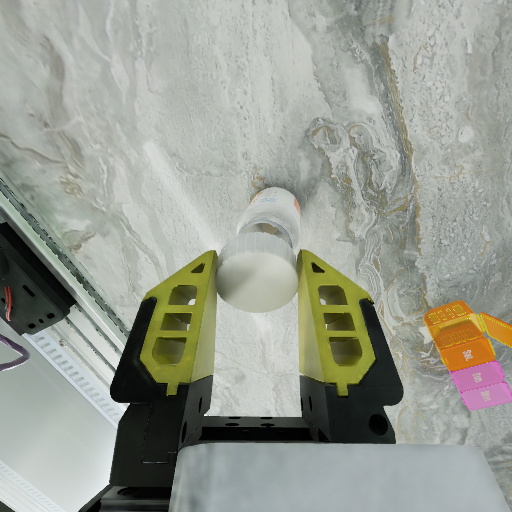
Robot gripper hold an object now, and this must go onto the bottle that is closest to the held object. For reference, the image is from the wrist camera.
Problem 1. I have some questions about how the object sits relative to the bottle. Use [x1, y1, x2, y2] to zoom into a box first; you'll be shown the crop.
[180, 200, 330, 350]
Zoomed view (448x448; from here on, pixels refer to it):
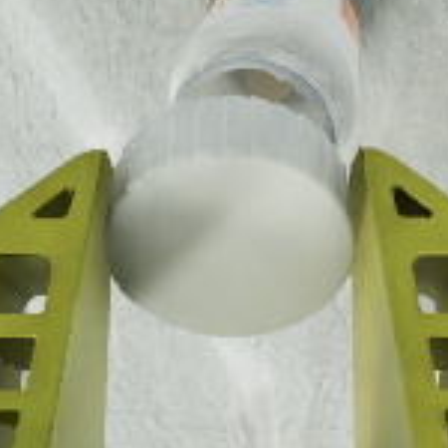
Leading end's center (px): [230, 195]
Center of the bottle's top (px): [249, 140]
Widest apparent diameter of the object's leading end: 236 px
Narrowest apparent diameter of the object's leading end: 185 px
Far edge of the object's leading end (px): [200, 277]
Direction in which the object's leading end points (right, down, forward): [0.01, -0.60, 0.80]
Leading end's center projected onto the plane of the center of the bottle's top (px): [251, 132]
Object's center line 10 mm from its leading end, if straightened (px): [221, 222]

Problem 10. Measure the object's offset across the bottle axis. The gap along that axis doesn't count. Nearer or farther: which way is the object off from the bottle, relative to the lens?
Nearer

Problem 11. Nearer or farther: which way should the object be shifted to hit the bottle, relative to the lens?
Farther

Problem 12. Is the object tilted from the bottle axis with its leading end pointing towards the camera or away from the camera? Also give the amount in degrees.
9 deg towards
